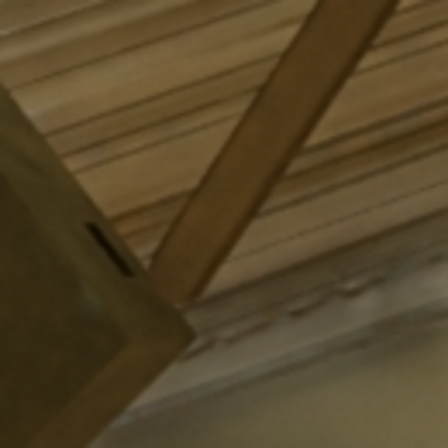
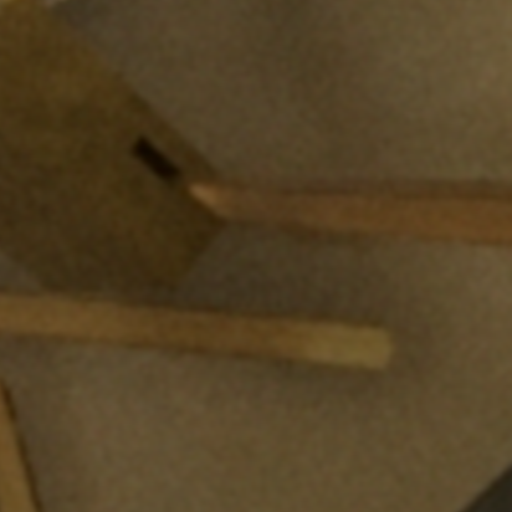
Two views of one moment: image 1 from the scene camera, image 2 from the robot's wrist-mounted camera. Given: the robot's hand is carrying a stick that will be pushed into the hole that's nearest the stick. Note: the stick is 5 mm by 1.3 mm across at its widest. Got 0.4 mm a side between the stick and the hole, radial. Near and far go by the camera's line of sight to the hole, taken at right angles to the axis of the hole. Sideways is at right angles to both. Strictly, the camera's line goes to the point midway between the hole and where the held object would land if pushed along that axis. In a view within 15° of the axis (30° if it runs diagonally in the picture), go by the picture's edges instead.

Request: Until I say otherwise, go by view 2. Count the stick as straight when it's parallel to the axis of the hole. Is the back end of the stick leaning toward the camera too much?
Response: Yes

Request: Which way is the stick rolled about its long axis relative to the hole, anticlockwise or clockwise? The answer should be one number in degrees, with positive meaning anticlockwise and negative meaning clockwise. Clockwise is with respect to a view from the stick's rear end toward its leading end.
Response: +0.4

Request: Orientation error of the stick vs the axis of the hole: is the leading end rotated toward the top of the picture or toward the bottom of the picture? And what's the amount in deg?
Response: up, 2.1 deg

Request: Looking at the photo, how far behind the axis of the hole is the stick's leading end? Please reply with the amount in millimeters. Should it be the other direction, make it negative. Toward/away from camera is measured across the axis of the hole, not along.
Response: +4.4

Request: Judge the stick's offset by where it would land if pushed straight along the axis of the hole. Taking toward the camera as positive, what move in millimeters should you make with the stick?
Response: 4.4 mm
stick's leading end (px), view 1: (164, 294)
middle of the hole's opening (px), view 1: (109, 249)
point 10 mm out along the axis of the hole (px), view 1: (193, 162)
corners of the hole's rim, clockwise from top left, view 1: (82, 222), (94, 222), (136, 276), (124, 277)
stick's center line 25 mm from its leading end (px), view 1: (332, 41)
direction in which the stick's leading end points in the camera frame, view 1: [-0.45, 0.63, 0.63]
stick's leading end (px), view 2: (208, 197)
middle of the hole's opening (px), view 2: (157, 163)
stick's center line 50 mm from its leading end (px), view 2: (385, 207)
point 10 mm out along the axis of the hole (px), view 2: (205, 155)
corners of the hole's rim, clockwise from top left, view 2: (141, 134), (185, 174), (172, 191), (128, 151)
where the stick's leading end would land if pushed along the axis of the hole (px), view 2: (203, 198)
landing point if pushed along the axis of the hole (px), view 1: (154, 303)

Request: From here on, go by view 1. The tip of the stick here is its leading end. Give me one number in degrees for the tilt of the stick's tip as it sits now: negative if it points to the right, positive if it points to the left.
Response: -10.1°

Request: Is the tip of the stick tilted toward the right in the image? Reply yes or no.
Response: yes
